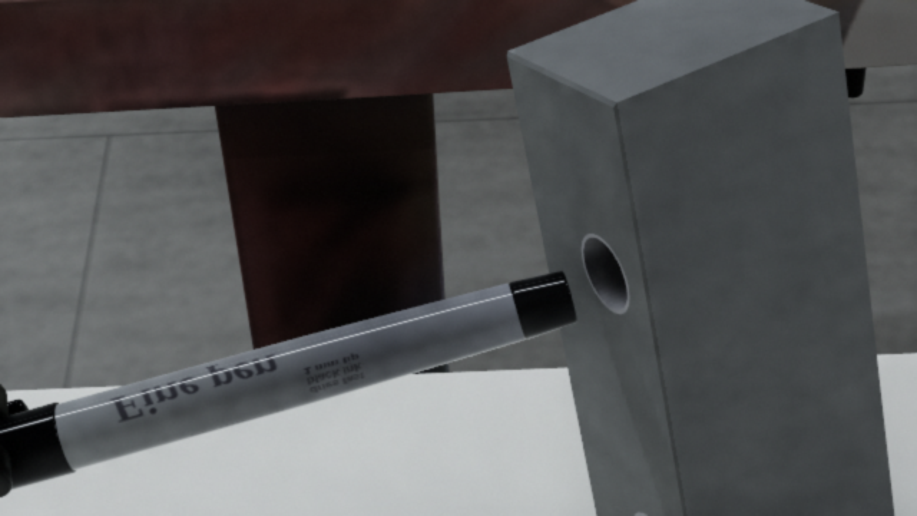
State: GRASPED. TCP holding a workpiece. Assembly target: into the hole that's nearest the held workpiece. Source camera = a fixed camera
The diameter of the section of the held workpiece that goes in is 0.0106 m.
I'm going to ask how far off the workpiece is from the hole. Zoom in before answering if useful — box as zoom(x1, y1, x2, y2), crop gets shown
zoom(360, 126, 750, 516)
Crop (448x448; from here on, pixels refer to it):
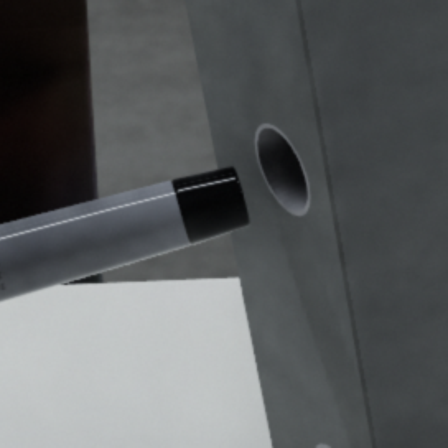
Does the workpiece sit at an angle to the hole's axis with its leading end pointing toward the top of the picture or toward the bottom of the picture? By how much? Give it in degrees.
down, 8°
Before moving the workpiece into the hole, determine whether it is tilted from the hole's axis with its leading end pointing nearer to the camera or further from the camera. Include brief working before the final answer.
If it were straight, the workpiece would be seen about 67° from end-on
It's seen about 87° from end-on
Its back end leans 87 - 67 = 20° further from the camera, so its leading end points nearer to the camera
Answer: nearer
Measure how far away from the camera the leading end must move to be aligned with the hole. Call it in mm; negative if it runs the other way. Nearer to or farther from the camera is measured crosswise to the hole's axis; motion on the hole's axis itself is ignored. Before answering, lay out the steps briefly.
Leading end at x=244, y=195, hole at x=282, y=169
Gap along the axis ≈ 4.4 mm
Pushed straight in, it lands at x=270, y=183
Its miss has a component of 16.6 px further from the camera
Scale that way ≈ 2.87 px/mm
Offset = 16.6 / 2.87 = 5.8 mm
Answer: -5.8
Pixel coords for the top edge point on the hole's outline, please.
x=263, y=128
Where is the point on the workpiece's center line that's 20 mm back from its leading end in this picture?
x=108, y=232
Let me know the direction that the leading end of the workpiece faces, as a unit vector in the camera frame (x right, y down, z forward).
[0.96, -0.27, 0.00]
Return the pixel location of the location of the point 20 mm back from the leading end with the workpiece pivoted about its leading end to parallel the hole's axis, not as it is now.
x=123, y=248
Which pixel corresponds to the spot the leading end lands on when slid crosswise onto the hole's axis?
x=255, y=181
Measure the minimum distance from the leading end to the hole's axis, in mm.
5.9 mm
